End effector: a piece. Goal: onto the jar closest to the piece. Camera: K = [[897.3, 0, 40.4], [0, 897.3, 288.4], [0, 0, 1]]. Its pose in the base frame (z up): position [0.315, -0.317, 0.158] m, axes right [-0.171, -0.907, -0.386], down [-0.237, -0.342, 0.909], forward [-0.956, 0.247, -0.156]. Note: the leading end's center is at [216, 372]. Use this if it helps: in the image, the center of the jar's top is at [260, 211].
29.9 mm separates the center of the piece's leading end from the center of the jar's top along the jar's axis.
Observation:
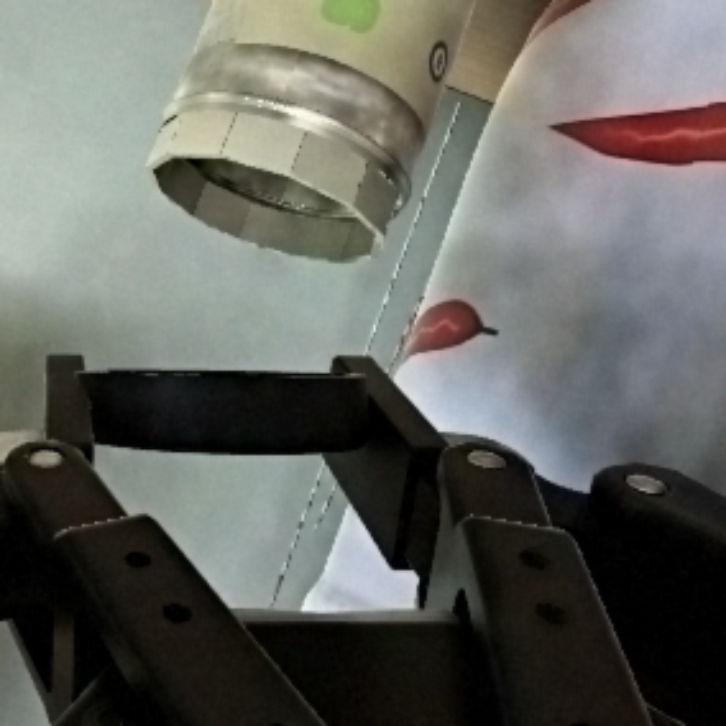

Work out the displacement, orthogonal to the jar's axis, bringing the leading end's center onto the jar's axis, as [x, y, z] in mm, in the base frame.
[2.1, 2.9, 0.0]
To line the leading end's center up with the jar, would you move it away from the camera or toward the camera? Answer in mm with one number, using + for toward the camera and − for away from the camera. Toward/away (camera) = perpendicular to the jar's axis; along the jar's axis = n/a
2.0
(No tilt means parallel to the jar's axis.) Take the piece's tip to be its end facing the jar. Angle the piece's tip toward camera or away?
away
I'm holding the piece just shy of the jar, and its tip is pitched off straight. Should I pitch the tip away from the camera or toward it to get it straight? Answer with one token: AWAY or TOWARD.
AWAY
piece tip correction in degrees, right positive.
21
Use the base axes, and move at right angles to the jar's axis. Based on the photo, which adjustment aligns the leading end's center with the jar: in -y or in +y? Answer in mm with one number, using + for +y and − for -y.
2.9
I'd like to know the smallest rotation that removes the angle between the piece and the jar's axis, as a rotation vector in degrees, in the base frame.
[-20, 10, 0]
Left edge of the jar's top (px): [145, 171]
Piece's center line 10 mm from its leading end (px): [216, 429]
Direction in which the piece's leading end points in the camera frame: [0.01, -1.00, 0.07]
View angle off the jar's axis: 71 deg
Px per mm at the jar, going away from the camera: 1.8
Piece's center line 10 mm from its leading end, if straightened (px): [196, 425]
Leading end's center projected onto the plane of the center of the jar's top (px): [274, 220]
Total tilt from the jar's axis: 23 deg
